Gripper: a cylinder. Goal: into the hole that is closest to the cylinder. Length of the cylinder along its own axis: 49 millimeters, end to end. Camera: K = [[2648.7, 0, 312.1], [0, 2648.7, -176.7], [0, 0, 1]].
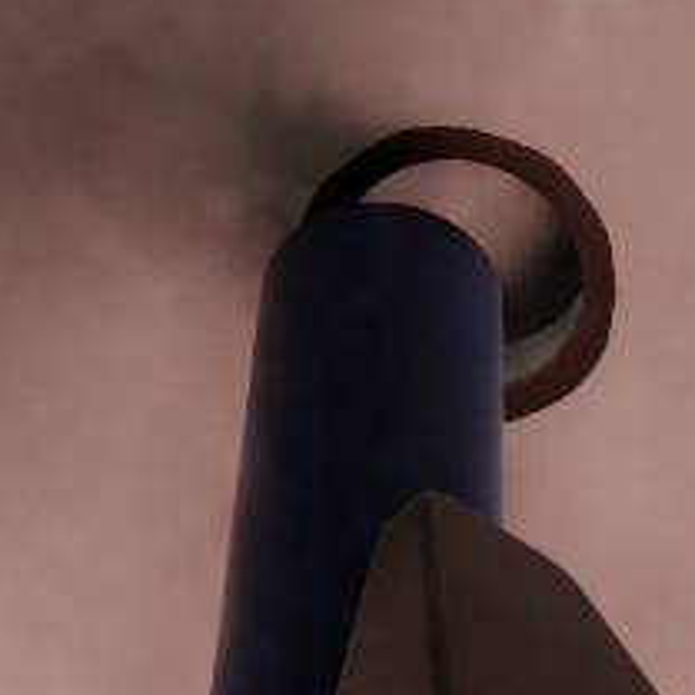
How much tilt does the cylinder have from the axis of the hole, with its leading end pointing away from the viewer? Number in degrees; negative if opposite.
-10.4
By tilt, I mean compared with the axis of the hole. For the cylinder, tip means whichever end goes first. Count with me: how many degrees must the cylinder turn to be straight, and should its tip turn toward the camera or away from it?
10.4 degrees, away from the camera.
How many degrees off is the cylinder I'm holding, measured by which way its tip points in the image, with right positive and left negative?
-11.3°
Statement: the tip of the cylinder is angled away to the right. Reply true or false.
false
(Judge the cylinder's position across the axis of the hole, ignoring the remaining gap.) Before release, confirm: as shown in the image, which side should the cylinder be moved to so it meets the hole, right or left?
Right
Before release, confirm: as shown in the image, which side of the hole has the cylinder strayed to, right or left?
Left
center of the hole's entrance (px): [457, 279]
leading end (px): [381, 297]
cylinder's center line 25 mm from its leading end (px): [366, 559]
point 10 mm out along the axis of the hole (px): [435, 339]
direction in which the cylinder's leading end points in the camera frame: [0.06, -0.45, 0.89]
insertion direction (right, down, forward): [0.19, -0.23, 0.95]
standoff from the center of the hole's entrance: 5.4 mm
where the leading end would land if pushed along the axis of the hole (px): [394, 266]
